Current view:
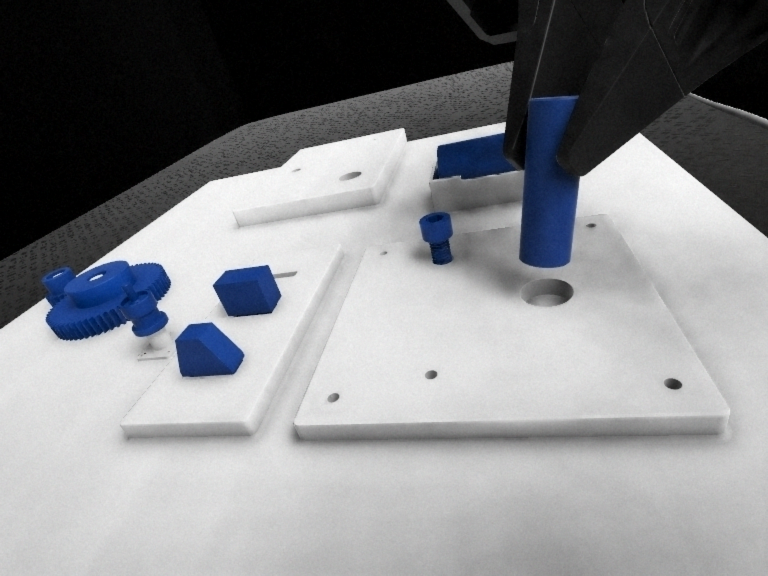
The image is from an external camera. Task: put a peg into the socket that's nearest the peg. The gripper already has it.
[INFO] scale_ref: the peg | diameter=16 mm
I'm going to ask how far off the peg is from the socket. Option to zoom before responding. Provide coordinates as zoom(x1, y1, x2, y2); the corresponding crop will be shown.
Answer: zoom(360, 0, 710, 350)
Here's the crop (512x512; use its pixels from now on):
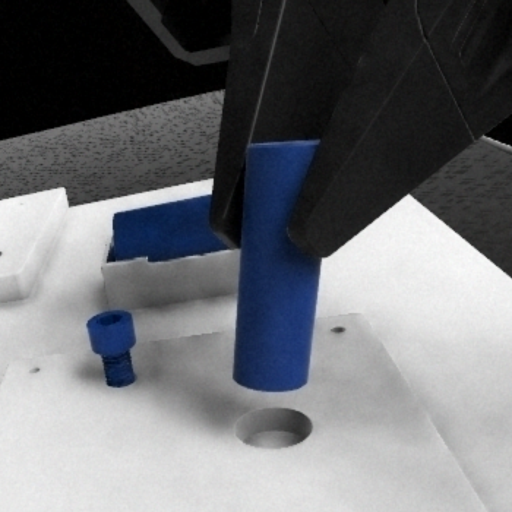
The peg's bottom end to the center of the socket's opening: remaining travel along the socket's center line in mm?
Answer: 13.1 mm
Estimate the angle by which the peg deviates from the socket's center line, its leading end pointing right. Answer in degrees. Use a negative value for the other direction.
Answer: -7
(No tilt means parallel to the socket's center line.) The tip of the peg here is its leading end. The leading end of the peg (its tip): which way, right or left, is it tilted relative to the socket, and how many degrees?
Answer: Left, 7°
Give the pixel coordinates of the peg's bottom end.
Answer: (269,380)
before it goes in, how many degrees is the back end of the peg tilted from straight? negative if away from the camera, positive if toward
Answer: -10°
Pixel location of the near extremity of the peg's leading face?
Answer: (271,393)
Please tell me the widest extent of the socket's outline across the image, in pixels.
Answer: 78 px
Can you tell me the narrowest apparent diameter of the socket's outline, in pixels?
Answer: 41 px
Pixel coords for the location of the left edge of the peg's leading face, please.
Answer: (232,378)
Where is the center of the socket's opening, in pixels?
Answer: (272,426)
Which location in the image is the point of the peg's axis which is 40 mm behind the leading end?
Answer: (286,192)
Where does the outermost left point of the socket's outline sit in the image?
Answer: (234,428)
